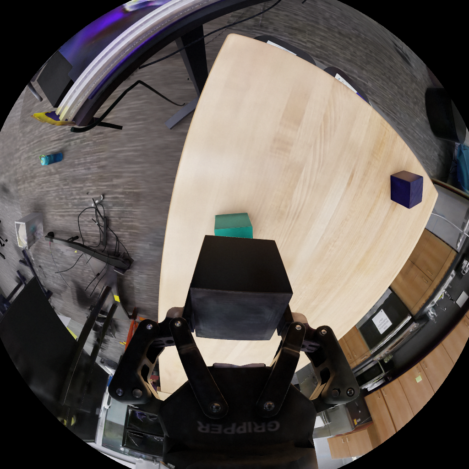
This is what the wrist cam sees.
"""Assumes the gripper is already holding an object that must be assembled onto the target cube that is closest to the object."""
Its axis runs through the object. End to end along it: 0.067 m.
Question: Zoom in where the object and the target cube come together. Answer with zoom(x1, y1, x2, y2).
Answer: zoom(130, 190, 310, 370)
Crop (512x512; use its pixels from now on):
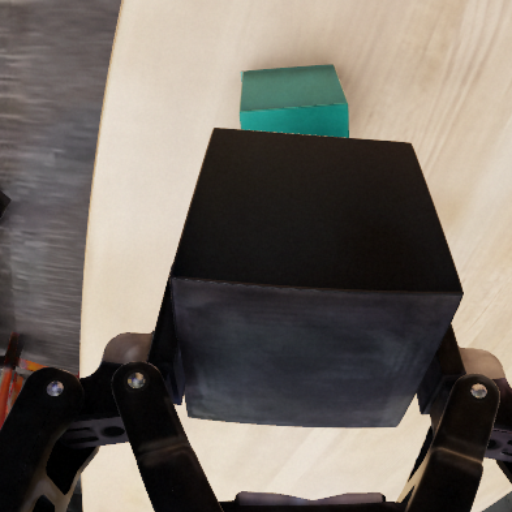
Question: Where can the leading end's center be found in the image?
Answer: [303, 213]
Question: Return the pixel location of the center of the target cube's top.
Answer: [297, 156]
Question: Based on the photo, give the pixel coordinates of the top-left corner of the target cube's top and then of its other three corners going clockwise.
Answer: [237, 111], [349, 102], [350, 196], [249, 204]
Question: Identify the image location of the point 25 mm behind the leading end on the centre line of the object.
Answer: [304, 262]
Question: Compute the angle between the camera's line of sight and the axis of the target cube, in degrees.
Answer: 31.3
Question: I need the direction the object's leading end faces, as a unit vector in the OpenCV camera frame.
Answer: [0.00, -0.49, 0.87]
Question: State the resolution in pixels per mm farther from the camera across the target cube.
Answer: 2.1
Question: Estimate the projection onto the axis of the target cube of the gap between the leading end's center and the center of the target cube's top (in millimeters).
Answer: 35.5
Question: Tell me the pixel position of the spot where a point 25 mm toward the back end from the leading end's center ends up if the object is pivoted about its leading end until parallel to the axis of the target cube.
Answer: [309, 260]
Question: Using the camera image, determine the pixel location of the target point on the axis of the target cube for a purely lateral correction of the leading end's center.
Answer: [303, 207]
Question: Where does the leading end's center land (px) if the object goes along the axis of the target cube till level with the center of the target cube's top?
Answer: [297, 161]
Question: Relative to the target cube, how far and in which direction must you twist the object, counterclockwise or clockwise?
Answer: Twist it 8.4° counterclockwise.
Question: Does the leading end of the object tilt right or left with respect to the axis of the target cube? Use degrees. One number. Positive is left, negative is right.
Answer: -4.0
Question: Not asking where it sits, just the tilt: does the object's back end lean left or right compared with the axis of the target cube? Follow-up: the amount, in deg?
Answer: 4.0° left
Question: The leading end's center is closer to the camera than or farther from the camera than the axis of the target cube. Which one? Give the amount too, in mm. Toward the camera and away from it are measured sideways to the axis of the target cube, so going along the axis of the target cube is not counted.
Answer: 2.4 mm farther
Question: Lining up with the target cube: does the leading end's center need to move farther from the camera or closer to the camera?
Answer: closer
